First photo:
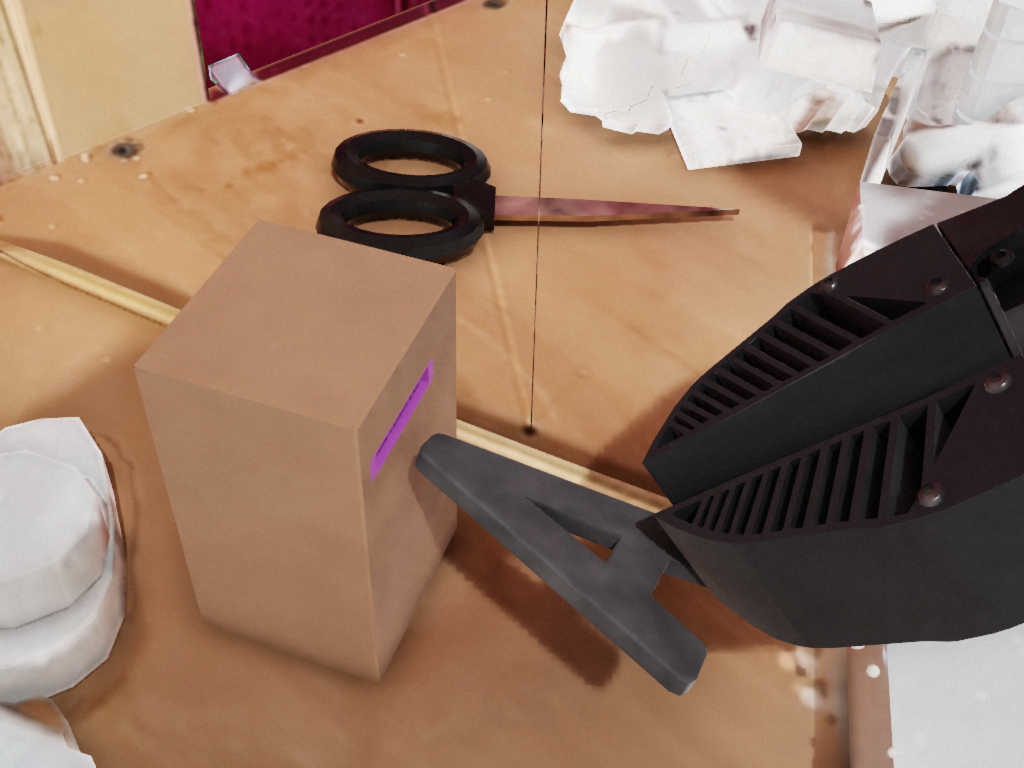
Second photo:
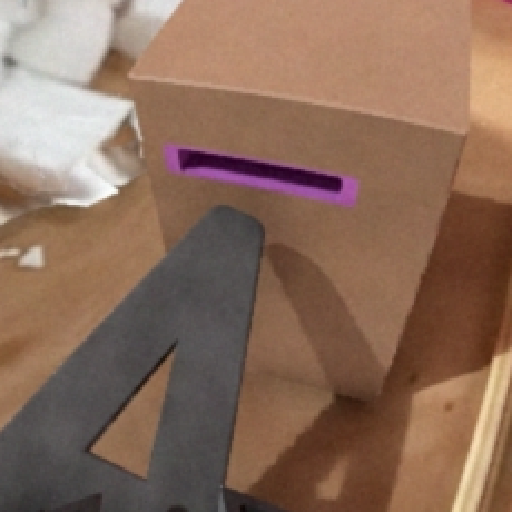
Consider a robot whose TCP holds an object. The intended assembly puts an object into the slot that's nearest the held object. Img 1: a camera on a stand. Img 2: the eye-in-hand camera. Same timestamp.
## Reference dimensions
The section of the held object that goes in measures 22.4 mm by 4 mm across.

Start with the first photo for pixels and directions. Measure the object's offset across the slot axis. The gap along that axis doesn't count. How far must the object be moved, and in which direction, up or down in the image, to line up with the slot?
4 mm up
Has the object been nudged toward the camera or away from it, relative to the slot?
Away from it
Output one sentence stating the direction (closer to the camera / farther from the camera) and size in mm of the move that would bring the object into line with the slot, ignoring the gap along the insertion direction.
Move it 3 mm closer to the camera.
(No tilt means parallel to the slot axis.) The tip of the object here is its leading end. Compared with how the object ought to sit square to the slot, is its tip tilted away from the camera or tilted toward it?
Toward it
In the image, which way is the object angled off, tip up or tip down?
Tip up
